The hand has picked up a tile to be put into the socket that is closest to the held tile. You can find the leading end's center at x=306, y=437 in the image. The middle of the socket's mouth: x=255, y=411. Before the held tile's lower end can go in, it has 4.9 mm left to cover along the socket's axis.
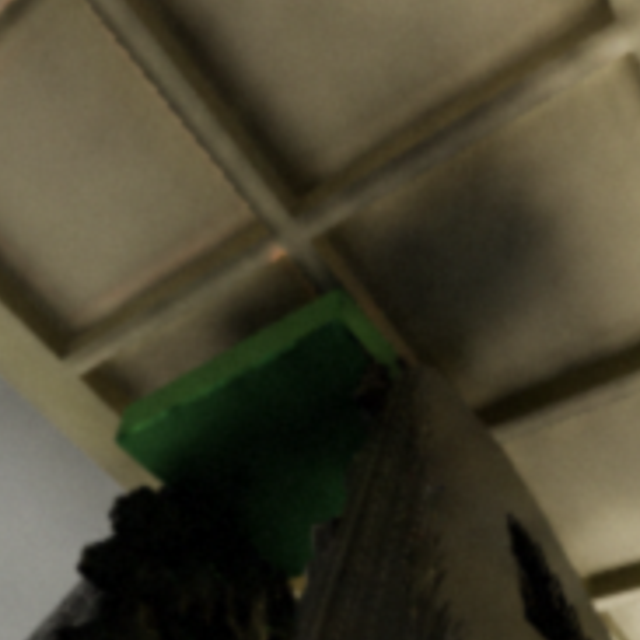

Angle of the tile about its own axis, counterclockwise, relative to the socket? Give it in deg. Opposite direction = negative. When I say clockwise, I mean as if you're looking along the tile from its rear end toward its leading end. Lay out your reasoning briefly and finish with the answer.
Across its leading end, its midline runs from x=206, y=483 to x=424, y=383
Matched to the socket, that would run from x=204, y=481 to x=426, y=385
So it's rolled about 1° counterclockwise
Answer: 1
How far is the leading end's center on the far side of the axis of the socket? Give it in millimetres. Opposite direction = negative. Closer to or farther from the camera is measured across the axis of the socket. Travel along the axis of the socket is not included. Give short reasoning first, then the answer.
Leading end at x=306, y=437, socket at x=255, y=411
Gap along the axis ≈ 4.9 mm
Pushed straight in, it lands at x=310, y=404
Its miss has a component of 16.0 px to the near side
Scale that way ≈ 7.18 px/mm
Offset = 16.0 / 7.18 = 2.2 mm
Answer: -2.2
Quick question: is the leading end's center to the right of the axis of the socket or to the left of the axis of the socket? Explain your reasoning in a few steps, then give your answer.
Leading end at x=306, y=437, socket at x=255, y=411
Gap along the axis ≈ 4.9 mm
Pushed straight in, it lands at x=310, y=404
Its miss has a component of 52.9 px right
Scale that way ≈ 9.77 px/mm
Offset = 52.9 / 9.77 = 5.4 mm
Answer: right
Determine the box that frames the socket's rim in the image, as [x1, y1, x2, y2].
[74, 252, 443, 528]
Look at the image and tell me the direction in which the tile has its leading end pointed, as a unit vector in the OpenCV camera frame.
[0.16, -0.66, 0.73]
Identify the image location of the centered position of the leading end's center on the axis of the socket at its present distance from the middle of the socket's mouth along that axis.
x=249, y=444
